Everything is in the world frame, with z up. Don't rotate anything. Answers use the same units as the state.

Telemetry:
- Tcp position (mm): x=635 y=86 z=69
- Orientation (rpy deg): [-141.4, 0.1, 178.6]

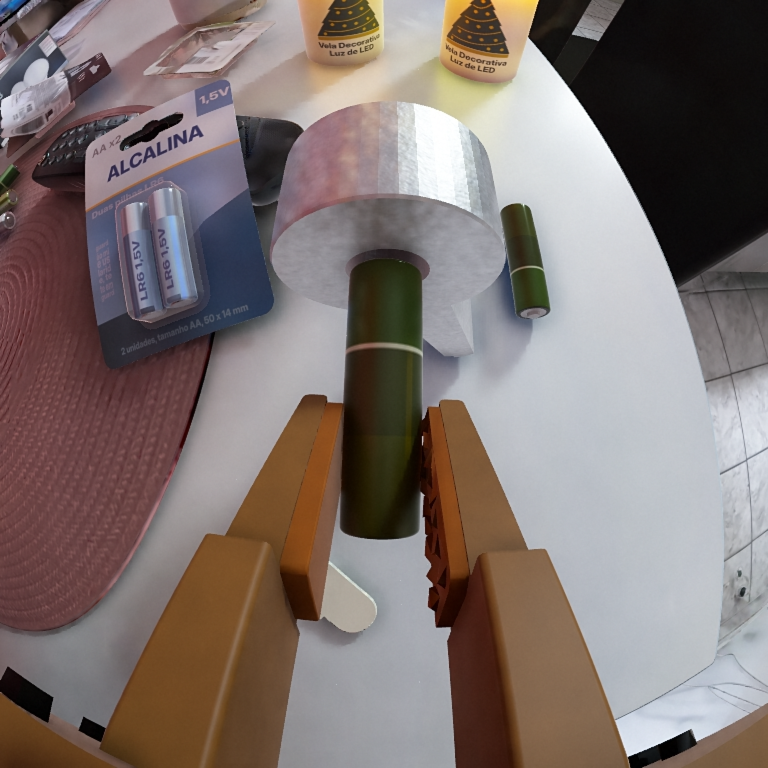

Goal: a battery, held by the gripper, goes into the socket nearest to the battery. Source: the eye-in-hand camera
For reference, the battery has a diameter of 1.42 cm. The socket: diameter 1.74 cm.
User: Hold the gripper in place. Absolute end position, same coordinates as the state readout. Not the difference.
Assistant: x=635 y=86 z=69
